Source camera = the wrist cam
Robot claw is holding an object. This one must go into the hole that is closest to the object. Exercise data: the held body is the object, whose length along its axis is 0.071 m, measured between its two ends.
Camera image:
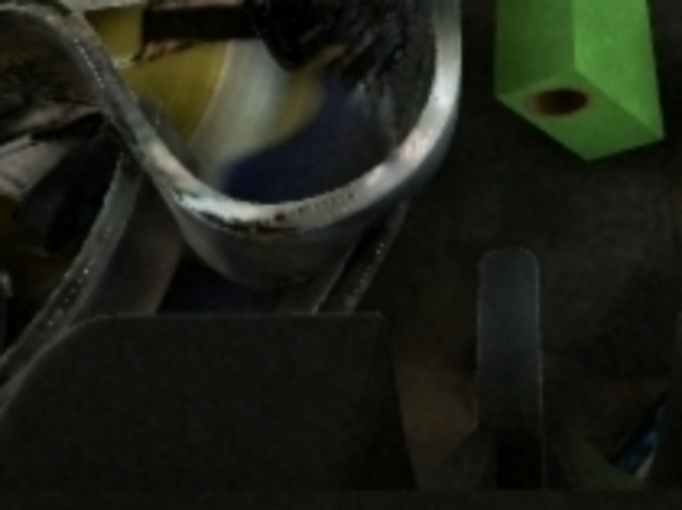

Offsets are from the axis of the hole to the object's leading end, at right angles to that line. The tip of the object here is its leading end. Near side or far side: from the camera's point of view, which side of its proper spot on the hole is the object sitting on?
Near side

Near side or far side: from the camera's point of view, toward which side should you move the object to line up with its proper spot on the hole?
Far side

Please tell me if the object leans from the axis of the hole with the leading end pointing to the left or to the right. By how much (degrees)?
1° left
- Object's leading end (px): [508, 254]
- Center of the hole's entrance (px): [558, 102]
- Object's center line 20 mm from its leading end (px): [509, 368]
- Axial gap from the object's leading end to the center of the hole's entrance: 38.6 mm
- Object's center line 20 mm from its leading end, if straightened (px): [507, 368]
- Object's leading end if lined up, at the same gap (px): [564, 271]
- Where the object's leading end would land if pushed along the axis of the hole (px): [510, 81]
